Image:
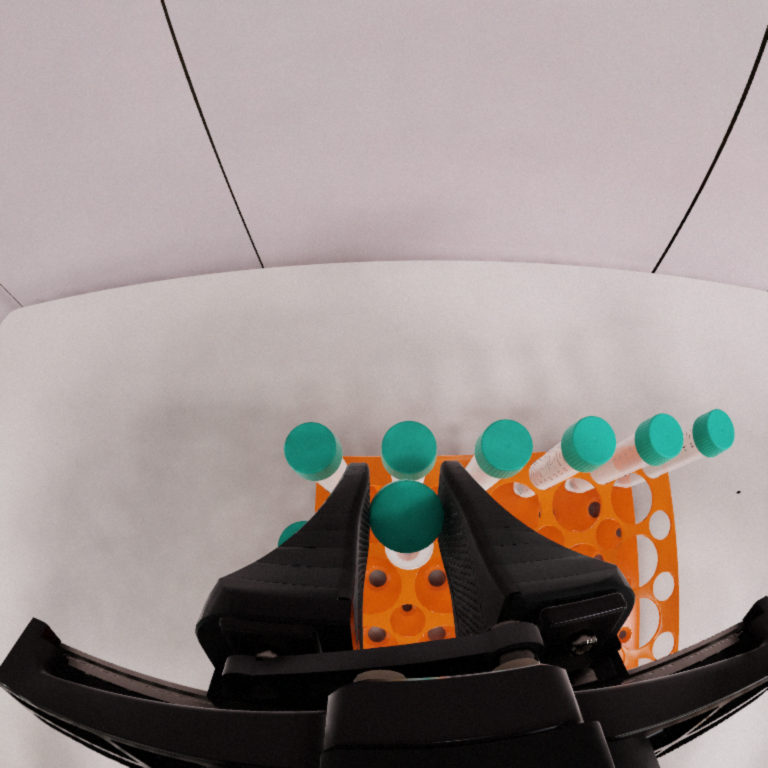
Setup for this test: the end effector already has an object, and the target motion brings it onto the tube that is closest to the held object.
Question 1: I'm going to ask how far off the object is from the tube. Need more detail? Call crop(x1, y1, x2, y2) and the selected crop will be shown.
crop(320, 430, 480, 590)
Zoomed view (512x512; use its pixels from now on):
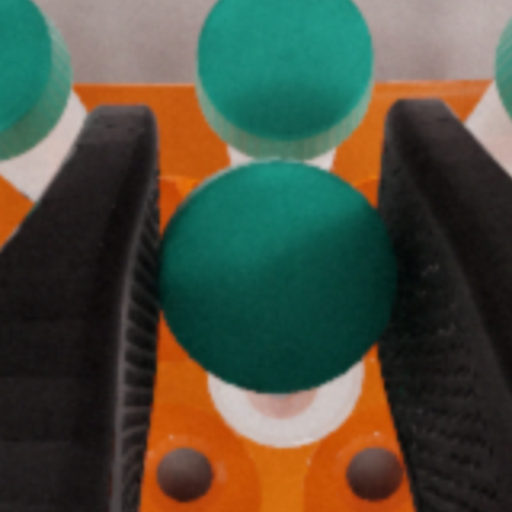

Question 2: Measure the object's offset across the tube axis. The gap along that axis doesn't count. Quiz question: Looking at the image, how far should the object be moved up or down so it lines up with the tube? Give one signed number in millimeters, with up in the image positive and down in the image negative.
-8.8 mm

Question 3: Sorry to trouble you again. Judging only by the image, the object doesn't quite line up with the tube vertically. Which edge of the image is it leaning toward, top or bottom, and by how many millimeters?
Top, 8.8 mm

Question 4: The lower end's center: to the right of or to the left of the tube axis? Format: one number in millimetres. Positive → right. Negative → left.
-1.3

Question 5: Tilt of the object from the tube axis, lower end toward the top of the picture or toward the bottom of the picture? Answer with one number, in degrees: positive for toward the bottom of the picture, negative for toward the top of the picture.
-7

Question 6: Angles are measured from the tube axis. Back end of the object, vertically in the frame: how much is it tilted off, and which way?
7°, down

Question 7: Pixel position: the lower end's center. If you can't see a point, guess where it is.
(272, 273)

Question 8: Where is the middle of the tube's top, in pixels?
(285, 371)

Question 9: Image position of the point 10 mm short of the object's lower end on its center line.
(278, 277)

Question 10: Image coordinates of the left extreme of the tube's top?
(206, 371)

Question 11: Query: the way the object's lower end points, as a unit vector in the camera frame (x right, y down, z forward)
[0.00, 0.30, 0.95]

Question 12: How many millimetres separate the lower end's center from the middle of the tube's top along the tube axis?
Unclear from nearly end-on: probably 11 to 25 mm. A side view would settle it.

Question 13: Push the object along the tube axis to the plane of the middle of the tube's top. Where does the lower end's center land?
(272, 290)
